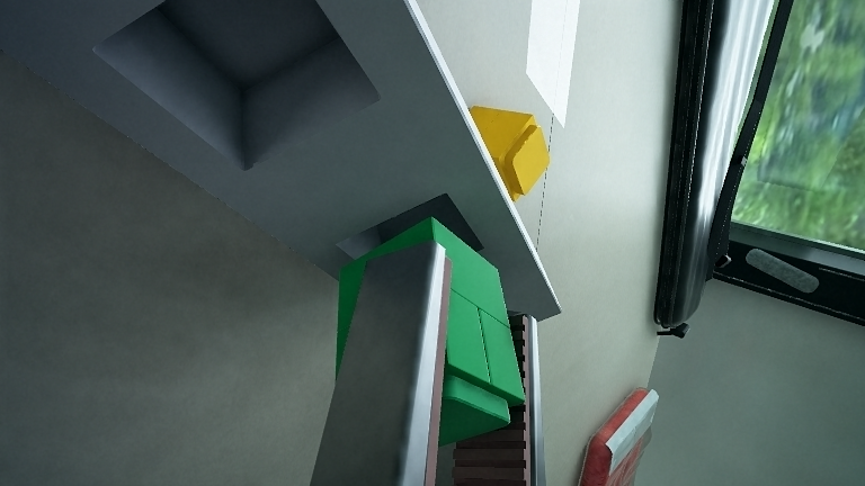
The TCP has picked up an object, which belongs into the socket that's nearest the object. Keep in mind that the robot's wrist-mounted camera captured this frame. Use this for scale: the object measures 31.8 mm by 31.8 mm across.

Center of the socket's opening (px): (415, 246)
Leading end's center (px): (420, 269)
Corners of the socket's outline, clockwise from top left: (335, 244), (446, 192), (484, 248), (391, 288)
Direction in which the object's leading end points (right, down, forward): [-0.09, -0.78, 0.62]
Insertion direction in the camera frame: [-0.23, -0.81, 0.54]
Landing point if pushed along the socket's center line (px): (414, 247)

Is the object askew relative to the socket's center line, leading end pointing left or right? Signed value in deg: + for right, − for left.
8

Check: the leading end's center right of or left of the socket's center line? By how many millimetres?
0 mm

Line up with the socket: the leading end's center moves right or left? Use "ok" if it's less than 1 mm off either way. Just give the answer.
ok

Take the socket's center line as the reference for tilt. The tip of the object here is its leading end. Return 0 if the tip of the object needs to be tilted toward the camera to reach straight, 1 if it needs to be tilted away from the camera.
0

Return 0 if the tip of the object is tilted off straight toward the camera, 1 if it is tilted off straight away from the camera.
1

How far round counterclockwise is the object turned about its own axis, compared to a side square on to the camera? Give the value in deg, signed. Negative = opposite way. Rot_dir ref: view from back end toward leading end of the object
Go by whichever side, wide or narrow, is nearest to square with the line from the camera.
35

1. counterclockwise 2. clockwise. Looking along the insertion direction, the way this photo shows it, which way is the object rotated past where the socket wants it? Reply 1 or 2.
1
